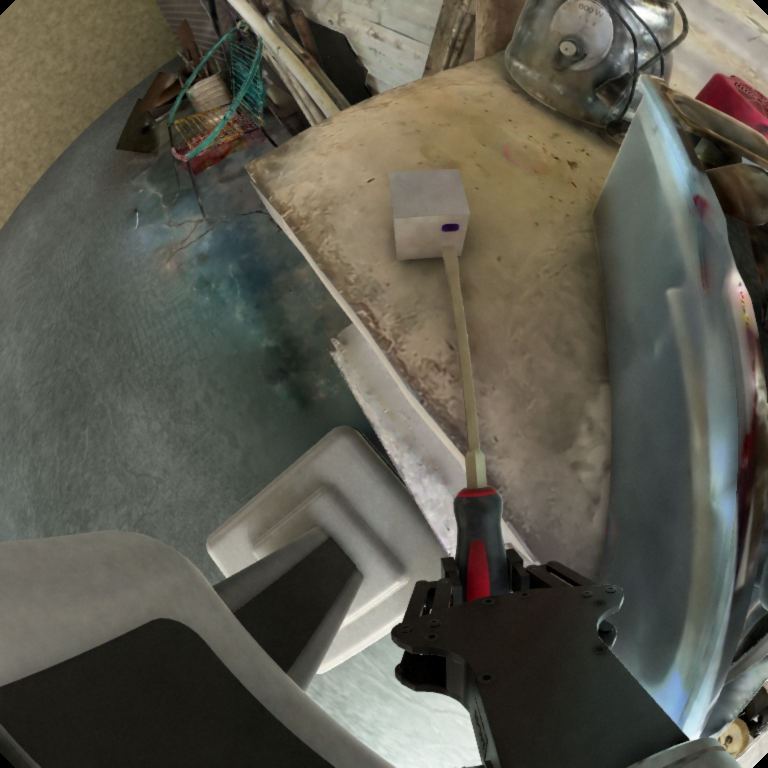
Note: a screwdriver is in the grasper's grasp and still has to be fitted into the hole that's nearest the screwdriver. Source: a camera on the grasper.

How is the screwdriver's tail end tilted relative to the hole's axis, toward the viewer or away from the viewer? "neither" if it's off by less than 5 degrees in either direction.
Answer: neither
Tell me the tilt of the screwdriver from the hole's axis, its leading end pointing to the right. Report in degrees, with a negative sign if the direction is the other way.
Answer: 0
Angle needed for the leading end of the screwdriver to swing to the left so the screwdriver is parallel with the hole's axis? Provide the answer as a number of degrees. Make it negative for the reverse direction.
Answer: 0
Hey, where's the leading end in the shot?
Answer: (448, 246)
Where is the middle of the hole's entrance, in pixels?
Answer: (450, 227)
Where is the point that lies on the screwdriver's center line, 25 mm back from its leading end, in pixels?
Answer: (454, 282)
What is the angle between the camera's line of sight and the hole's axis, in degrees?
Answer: 55 degrees
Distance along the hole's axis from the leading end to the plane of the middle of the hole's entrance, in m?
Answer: 0.0134 m
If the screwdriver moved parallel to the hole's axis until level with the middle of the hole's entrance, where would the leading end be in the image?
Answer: (445, 228)
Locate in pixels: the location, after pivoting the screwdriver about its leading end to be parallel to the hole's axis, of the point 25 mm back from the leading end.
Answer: (454, 282)
